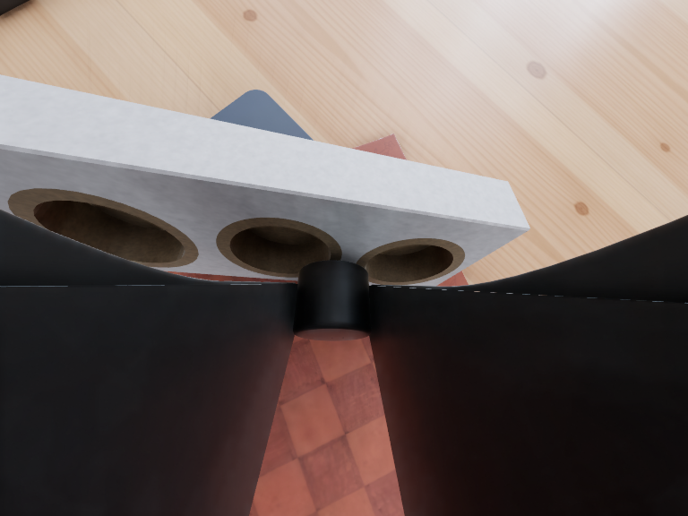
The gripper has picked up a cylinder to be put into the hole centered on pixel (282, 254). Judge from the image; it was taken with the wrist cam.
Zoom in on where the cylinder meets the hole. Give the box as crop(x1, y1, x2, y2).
crop(140, 140, 490, 490)
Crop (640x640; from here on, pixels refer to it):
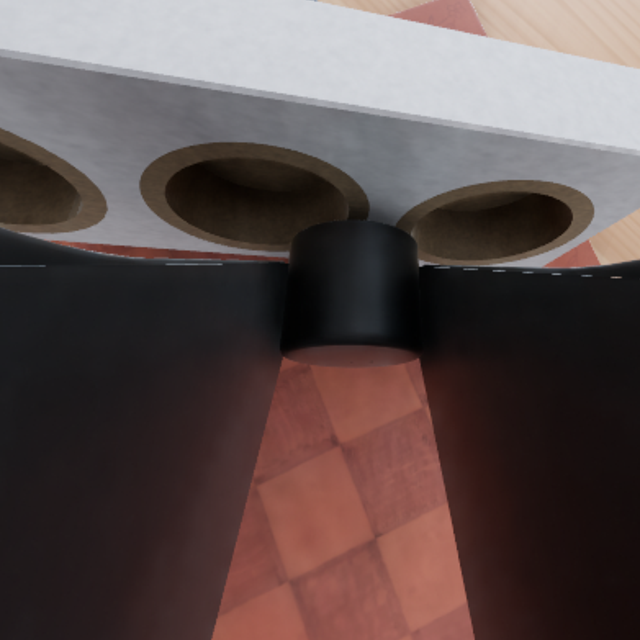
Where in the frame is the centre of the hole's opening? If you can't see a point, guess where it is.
[260, 209]
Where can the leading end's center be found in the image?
[354, 248]
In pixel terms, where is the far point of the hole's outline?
[266, 244]
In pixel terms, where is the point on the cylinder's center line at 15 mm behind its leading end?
[352, 313]
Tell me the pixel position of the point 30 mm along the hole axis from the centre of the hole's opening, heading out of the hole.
[241, 370]
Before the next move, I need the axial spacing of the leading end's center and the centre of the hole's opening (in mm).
1.8 mm
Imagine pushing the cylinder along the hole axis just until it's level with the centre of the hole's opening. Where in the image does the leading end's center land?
[354, 241]
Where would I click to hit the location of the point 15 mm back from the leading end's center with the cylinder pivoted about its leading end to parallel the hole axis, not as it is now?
[353, 313]
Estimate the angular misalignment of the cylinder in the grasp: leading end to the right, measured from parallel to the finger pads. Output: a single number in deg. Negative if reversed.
0
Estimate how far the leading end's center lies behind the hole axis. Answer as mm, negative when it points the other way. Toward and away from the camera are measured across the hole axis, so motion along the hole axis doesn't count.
12.8
